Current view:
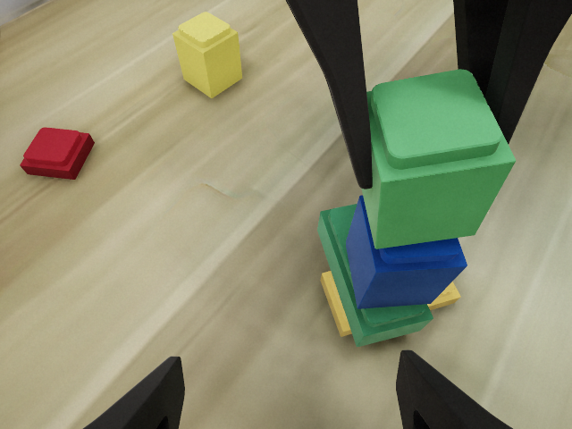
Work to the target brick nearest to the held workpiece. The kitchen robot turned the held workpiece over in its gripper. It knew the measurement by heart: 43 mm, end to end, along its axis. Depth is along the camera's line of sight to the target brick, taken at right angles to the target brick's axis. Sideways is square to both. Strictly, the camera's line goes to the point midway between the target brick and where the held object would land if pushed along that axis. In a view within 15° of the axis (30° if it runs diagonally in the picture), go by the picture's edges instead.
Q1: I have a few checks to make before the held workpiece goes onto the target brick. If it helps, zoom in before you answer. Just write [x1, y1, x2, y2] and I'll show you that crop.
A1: [280, 30, 550, 300]
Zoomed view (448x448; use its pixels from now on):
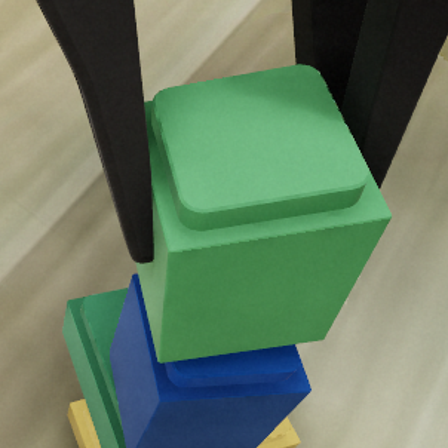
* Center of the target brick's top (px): [224, 317]
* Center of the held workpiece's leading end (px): [219, 285]
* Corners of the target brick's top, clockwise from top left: [149, 269], [267, 263], [306, 370], [175, 379]
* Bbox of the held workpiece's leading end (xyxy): [129, 213, 324, 365]
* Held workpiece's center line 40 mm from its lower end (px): [250, 147]
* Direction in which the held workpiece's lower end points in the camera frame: [0.15, 0.51, 0.85]
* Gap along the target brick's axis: 5.1 mm
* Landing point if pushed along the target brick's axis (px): [212, 299]

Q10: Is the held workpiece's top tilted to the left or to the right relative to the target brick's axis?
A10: Left

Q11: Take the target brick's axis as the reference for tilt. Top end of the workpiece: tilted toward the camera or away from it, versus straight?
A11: Toward

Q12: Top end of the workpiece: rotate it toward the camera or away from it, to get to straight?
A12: Away

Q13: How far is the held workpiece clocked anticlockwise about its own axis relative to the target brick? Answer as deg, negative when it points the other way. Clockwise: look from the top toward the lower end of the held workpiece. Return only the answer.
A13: 0

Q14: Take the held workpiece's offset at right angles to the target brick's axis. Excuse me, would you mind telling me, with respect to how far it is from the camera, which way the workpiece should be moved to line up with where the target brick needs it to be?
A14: Nearer the camera

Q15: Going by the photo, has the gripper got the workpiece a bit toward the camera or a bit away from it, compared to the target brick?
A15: A bit away from the camera, 3.1 mm.
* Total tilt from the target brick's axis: 10°
